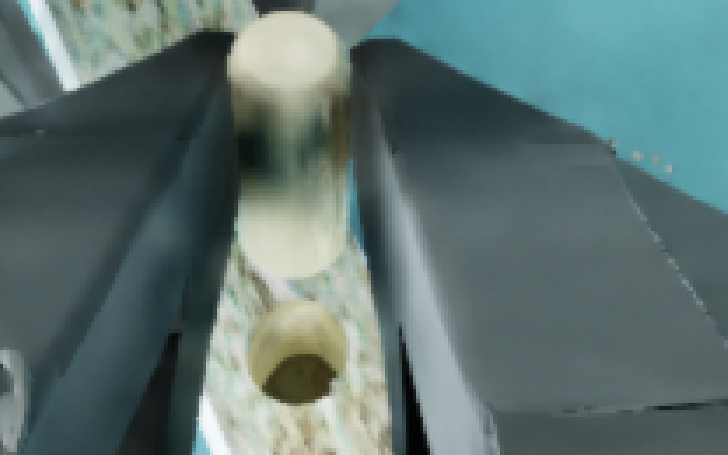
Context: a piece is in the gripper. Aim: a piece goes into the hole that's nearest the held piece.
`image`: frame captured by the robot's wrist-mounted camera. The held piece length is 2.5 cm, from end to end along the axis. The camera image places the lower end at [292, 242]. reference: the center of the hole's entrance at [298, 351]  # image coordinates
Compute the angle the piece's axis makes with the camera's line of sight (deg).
30°

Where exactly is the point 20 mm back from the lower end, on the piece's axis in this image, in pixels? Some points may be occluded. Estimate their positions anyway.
[289, 87]

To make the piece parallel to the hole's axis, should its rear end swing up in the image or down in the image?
down

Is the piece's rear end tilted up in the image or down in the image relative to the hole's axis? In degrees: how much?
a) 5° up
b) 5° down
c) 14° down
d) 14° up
d

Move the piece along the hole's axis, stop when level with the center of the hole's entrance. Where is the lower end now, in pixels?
[297, 297]

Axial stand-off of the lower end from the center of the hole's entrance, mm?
Hard to tell when looking along the axis: probably 11 to 31 mm. A side view would help.

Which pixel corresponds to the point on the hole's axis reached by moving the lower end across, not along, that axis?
[293, 300]

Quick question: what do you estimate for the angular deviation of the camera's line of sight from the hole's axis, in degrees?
14°

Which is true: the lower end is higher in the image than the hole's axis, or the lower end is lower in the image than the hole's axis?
higher

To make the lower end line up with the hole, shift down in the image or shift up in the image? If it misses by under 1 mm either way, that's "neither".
down
